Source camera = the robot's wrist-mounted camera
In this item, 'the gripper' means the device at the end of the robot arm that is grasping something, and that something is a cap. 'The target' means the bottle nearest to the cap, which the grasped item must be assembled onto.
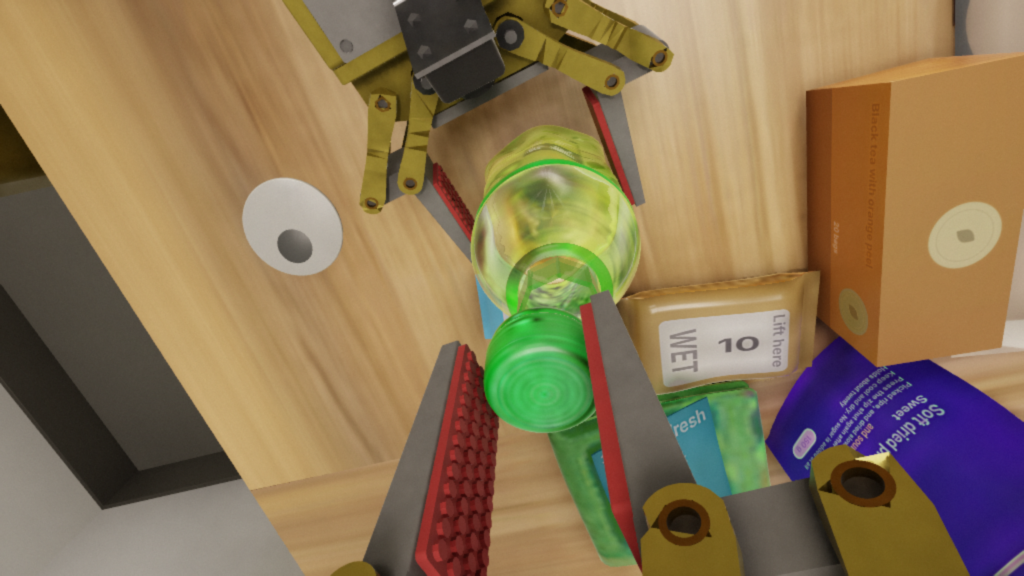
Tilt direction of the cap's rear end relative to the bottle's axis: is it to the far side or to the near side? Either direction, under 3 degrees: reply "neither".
far side

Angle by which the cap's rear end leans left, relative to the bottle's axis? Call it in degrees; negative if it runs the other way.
-1

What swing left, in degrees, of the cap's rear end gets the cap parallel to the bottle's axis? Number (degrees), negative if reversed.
1

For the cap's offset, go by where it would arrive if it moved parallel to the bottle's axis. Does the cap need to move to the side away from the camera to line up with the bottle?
No

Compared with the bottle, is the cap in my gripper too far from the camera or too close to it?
It's too far from the camera.

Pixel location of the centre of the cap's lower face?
(542, 350)

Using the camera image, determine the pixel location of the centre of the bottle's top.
(561, 314)

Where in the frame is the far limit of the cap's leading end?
(545, 390)

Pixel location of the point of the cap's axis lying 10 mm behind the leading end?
(543, 374)

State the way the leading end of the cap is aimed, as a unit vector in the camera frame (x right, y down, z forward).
[0.02, -0.51, 0.86]

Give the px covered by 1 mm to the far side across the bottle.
3.3

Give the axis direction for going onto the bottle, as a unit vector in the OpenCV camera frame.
[0.05, -0.39, 0.92]
